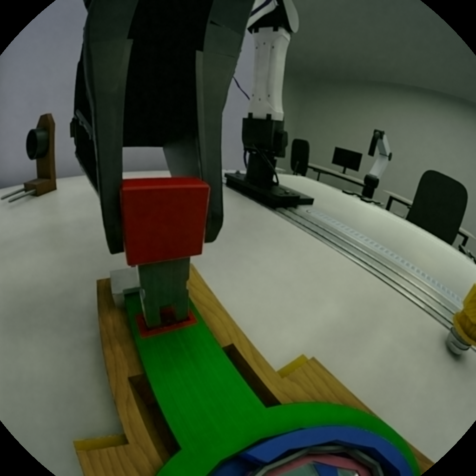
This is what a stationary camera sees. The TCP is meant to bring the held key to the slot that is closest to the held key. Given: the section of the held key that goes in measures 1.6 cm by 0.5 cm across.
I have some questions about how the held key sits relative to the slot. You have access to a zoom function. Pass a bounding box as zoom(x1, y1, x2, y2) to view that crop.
zoom(20, 160, 280, 420)
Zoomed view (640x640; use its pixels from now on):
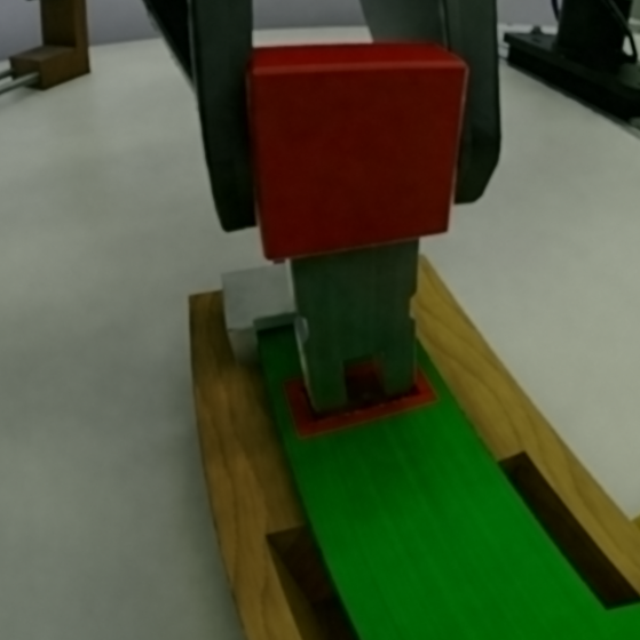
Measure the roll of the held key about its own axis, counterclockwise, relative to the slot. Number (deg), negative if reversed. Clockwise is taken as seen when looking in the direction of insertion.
-1
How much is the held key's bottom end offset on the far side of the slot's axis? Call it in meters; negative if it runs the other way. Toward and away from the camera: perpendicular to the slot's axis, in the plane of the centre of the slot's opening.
-0.0023
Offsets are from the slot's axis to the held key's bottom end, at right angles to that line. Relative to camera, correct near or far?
Far
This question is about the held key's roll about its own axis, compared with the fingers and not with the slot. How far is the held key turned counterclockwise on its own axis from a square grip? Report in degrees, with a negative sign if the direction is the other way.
1
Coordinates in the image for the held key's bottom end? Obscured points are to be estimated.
(362, 400)
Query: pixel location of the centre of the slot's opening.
(358, 392)
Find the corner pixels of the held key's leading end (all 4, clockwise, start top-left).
(315, 402), (401, 381), (409, 396), (320, 419)
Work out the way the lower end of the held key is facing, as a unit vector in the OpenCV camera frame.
[-0.17, 0.88, 0.44]
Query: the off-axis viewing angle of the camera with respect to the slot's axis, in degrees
40
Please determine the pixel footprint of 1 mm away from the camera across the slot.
4.8
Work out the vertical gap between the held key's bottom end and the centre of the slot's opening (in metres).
0.0008
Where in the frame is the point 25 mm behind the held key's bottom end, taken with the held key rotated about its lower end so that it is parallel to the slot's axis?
(350, 271)
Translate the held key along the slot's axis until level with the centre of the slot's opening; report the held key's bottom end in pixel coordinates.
(362, 403)
